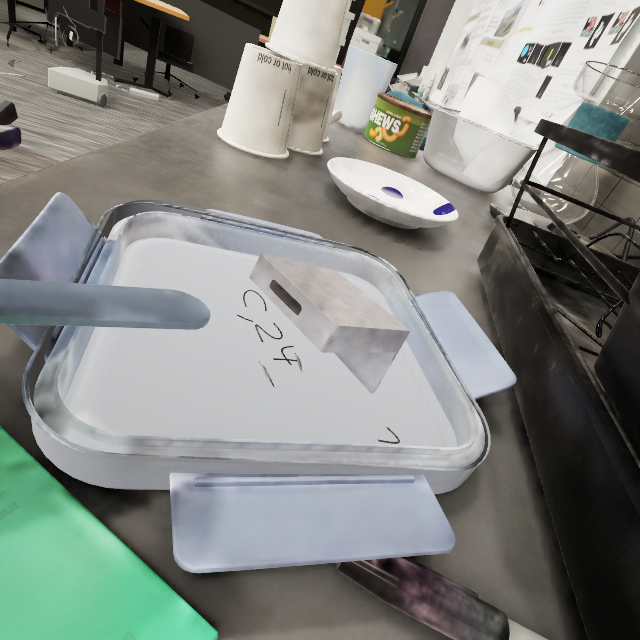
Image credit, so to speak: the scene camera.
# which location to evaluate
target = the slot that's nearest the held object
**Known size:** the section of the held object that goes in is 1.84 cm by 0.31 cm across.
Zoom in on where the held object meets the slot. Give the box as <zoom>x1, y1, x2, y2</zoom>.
<zoom>30, 170, 410, 550</zoom>
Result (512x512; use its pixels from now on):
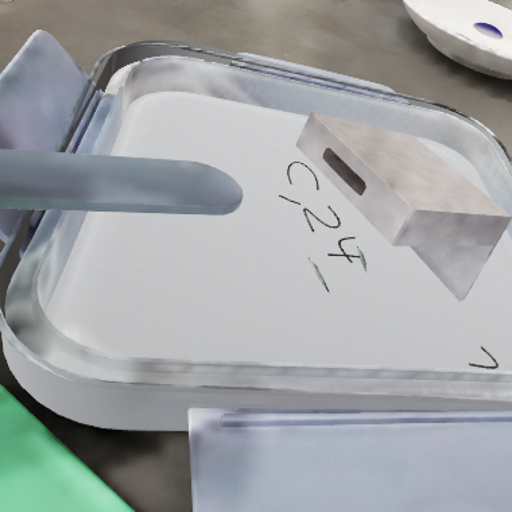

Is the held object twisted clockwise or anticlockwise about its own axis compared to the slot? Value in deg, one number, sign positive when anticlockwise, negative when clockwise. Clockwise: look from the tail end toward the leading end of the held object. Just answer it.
2

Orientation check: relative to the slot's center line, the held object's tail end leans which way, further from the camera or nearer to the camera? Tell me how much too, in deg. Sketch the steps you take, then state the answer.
If it were straight, the held object would be seen about 57° from end-on
It's seen about 62° from end-on
Its tail end leans 62 - 57 = 5° further from the camera, so its leading end points nearer to the camera
So: further, 5 degrees

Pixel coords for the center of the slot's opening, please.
(343, 170)

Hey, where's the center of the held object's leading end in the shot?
(238, 188)

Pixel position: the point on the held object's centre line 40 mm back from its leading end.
(25, 183)

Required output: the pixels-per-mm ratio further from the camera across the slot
2.6

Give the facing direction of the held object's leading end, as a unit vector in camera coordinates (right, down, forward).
[0.73, 0.00, 0.68]

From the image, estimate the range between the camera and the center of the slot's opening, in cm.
14.7 cm

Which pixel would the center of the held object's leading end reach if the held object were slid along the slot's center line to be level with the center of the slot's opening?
(341, 197)
